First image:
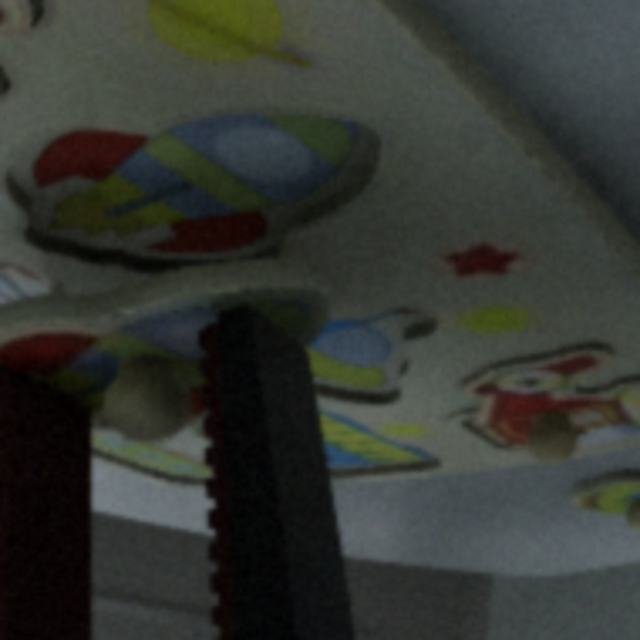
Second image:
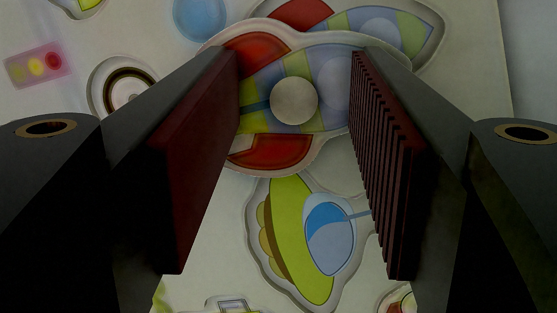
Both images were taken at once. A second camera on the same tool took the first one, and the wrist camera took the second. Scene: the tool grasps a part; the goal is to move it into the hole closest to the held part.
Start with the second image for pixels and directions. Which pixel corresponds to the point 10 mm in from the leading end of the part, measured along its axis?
(282, 104)
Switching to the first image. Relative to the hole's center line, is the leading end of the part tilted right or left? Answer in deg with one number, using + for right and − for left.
-9
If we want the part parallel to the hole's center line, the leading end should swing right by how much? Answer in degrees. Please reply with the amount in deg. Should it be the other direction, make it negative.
+9
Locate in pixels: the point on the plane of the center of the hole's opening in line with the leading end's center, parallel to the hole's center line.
(156, 235)
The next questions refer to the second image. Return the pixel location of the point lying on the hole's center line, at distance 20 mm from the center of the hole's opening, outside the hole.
(315, 67)
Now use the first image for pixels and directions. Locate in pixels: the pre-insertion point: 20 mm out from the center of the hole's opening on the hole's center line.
(156, 322)
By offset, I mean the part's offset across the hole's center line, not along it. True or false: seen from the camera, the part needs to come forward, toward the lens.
True
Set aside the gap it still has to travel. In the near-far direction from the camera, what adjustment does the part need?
Move it nearer the camera.
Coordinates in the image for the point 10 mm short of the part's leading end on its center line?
(134, 404)
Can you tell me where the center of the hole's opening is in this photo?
(177, 203)
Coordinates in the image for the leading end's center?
(135, 346)
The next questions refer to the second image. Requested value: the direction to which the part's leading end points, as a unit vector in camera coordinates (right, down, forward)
[0.05, -0.35, 0.94]
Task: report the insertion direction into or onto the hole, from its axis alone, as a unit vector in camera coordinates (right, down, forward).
[0.24, -0.34, 0.91]
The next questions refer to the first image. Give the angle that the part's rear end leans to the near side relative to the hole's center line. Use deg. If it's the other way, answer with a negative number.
+6
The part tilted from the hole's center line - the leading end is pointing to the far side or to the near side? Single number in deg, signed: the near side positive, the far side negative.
-6
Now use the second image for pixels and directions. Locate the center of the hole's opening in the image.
(325, 57)
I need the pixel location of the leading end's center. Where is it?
(284, 95)
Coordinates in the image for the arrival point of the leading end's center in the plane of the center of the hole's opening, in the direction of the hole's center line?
(297, 82)
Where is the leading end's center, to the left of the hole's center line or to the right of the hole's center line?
Left
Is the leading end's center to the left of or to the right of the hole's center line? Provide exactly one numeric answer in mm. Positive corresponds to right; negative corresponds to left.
-9.0
